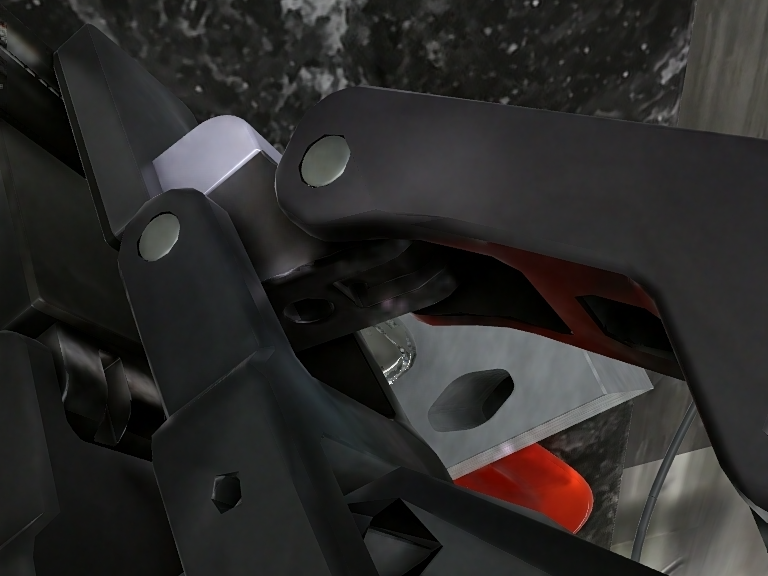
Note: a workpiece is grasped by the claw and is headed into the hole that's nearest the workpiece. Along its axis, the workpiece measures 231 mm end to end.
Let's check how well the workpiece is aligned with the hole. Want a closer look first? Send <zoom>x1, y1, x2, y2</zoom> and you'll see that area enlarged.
<zoom>340, 280, 590, 530</zoom>
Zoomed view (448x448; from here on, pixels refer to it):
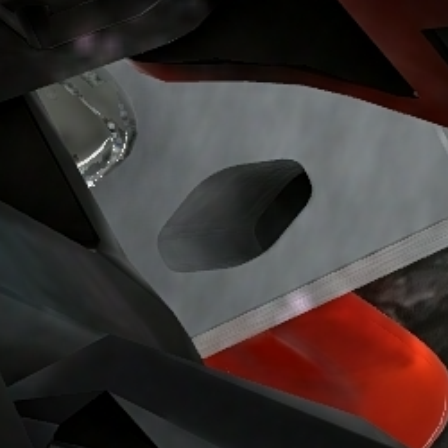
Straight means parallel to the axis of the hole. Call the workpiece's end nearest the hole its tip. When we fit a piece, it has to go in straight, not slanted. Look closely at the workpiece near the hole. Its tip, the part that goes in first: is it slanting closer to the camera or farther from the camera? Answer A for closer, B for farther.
A
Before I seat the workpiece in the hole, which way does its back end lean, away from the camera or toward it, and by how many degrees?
Away from the camera, by 3 degrees.
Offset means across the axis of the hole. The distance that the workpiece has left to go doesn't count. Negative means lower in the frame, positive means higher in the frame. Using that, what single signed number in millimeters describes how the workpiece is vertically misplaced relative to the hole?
+6.5 mm
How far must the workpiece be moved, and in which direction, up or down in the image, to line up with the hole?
6.5 mm down
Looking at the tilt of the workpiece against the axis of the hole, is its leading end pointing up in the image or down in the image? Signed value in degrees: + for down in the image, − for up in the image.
+24
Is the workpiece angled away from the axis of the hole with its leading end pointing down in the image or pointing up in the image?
Down
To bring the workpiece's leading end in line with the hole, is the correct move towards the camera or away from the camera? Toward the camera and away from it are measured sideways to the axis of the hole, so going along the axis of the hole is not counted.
Towards
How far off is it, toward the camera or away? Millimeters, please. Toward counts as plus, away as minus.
-10.0 mm
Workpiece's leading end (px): [93, 172]
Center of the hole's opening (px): [232, 216]
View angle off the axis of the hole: 24°
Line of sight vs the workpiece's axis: 40°
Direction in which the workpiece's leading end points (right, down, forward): [0.51, 0.47, 0.72]
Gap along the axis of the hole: 18.0 mm
